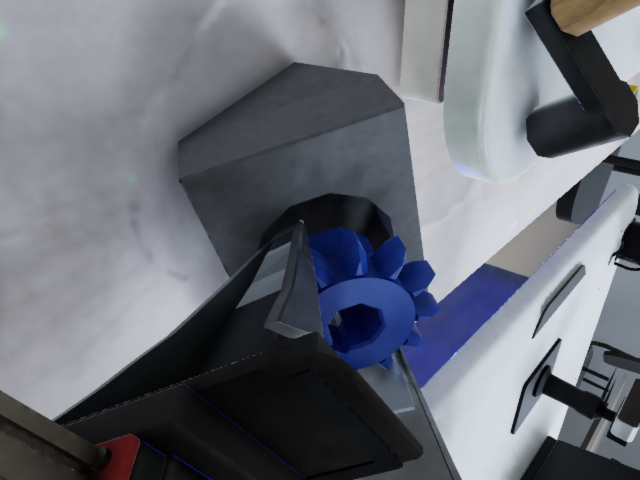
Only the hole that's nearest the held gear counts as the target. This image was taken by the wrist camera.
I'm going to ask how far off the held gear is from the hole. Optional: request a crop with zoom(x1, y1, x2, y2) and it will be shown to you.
zoom(230, 80, 510, 360)
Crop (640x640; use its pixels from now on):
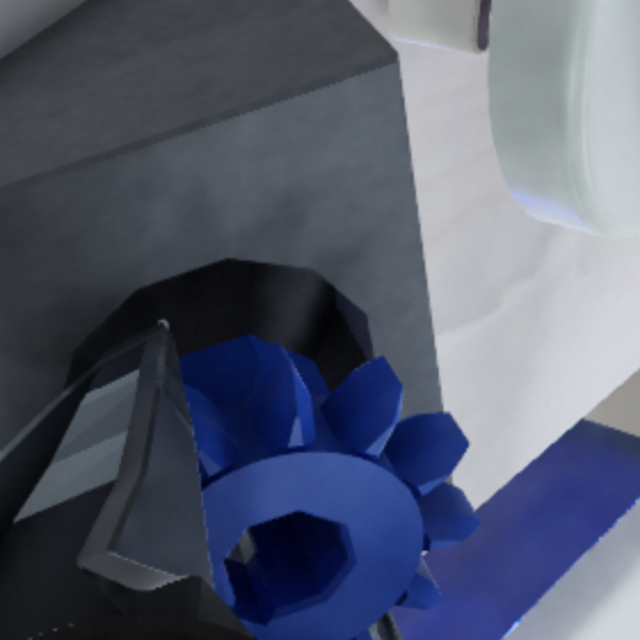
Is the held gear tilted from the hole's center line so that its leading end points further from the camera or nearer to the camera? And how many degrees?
5.3° further
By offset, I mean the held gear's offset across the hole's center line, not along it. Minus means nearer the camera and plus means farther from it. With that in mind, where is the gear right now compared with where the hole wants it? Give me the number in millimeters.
+2.5 mm
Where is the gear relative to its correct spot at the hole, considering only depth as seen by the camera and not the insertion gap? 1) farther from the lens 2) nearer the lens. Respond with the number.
1
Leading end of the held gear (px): (232, 418)
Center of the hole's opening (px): (221, 398)
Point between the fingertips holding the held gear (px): (238, 475)
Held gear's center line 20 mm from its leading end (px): (267, 511)
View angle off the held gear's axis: 38.1°
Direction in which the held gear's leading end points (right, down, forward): [-0.20, -0.54, 0.82]
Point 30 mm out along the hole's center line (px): (282, 556)
